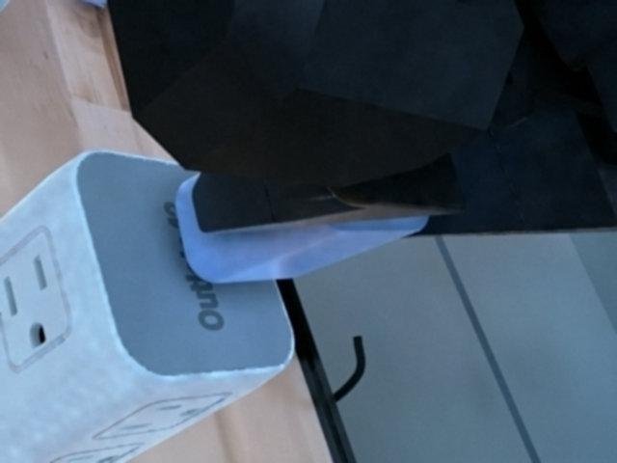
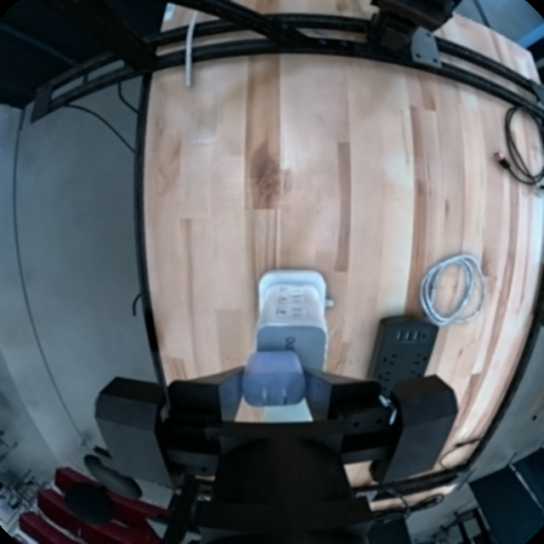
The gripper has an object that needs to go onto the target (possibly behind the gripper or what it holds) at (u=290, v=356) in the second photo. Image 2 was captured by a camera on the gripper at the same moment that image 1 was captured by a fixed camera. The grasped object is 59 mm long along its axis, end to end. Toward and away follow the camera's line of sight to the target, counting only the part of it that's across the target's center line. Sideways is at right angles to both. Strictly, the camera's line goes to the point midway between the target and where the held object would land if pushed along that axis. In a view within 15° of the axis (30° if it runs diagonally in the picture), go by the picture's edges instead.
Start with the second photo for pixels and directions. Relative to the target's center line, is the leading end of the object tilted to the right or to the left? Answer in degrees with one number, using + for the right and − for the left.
-5
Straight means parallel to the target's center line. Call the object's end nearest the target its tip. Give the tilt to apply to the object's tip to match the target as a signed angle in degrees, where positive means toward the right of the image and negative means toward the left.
+5°
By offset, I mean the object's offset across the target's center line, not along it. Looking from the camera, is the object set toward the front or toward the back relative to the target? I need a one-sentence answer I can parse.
It is set toward the back.
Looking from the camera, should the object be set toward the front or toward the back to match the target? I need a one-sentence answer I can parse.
It should be set toward the front.
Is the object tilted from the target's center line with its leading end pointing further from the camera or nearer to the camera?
further
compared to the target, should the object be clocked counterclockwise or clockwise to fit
clockwise
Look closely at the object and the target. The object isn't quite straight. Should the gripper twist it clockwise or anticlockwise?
clockwise
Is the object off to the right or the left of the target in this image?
The left
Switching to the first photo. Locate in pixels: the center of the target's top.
(191, 261)
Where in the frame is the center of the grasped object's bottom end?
(244, 230)
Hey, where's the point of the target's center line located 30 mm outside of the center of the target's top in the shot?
(276, 202)
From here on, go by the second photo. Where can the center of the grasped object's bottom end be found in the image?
(272, 366)
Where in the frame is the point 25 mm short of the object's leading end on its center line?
(273, 379)
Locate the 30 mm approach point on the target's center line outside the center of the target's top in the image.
(290, 377)
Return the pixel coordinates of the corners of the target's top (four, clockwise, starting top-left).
(253, 323), (329, 324), (323, 384), (256, 383)
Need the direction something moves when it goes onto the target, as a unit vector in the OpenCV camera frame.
[0.08, -0.22, 0.97]
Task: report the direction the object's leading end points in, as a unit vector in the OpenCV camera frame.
[-0.02, -0.03, 1.00]
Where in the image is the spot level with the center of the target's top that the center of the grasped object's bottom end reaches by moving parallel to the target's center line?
(273, 361)
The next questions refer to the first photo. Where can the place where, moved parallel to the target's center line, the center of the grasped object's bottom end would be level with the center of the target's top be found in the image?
(226, 243)
